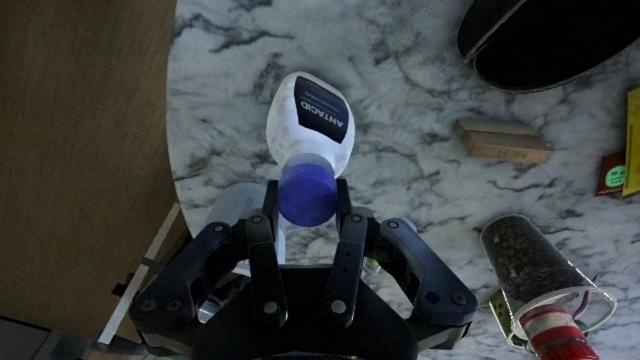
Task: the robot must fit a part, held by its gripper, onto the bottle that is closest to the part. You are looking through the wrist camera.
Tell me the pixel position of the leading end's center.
[307, 189]

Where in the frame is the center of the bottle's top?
[307, 175]

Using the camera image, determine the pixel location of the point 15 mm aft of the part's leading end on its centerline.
[307, 203]

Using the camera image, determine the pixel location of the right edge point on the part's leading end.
[338, 191]

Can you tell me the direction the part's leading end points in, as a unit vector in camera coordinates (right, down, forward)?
[-0.02, -0.52, 0.85]

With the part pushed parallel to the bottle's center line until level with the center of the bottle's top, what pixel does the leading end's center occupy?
[308, 183]

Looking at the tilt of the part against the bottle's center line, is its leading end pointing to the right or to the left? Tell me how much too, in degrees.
left, 1 degree

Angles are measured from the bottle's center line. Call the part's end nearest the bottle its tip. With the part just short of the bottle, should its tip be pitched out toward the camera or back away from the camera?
Out toward the camera

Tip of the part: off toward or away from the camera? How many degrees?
Away, 5°

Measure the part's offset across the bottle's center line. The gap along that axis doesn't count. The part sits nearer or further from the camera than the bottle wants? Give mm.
Further, 6 mm.
